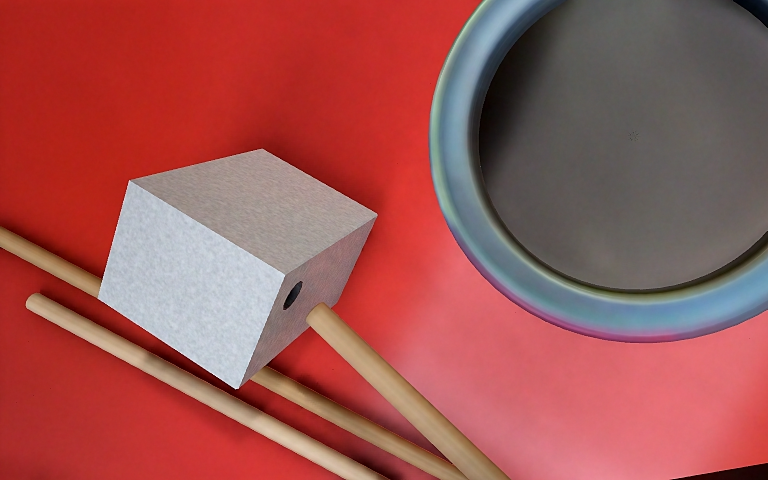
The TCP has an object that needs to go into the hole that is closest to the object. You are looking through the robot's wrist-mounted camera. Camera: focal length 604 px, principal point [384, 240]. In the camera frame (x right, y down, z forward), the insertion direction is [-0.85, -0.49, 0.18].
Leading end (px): [314, 310]
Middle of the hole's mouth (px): [292, 295]
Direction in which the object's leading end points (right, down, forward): [-0.73, -0.64, 0.24]
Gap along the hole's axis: 5.6 mm
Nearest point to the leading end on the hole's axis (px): [311, 307]
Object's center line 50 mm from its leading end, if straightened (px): [488, 417]
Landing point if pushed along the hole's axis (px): [295, 299]
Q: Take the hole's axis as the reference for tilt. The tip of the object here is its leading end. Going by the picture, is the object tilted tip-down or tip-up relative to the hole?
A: tip-up
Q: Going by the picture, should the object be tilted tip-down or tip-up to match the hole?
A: tip-down
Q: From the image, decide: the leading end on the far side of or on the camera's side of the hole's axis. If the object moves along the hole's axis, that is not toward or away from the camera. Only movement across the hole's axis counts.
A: Far side
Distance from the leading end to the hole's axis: 4.6 mm
